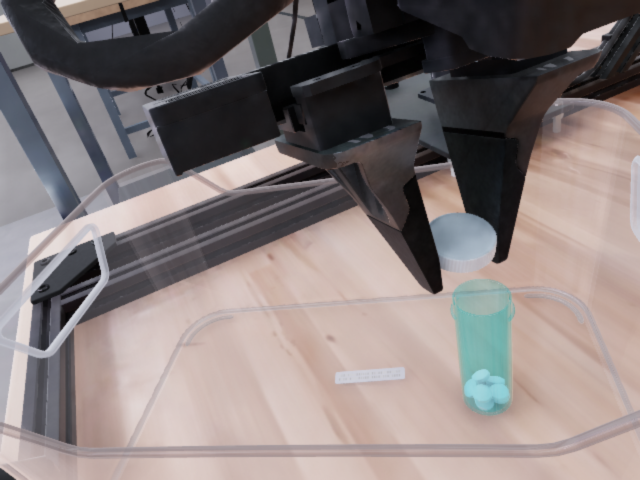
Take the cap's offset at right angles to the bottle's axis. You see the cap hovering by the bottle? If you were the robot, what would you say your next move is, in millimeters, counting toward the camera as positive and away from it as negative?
+1.4 mm
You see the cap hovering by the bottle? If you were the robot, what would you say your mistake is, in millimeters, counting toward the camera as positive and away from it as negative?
-1.4 mm
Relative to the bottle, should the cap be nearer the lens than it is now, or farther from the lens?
Nearer
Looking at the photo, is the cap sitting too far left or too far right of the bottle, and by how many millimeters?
Too far left, 7.1 mm
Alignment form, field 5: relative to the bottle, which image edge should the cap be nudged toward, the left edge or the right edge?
Right edge
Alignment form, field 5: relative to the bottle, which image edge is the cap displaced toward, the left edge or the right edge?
Left edge
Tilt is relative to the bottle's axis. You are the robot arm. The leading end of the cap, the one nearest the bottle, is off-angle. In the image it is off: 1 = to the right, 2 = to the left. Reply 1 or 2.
2
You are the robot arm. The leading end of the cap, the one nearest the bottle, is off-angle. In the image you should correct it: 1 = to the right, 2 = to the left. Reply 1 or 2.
1
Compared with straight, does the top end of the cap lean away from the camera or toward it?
toward
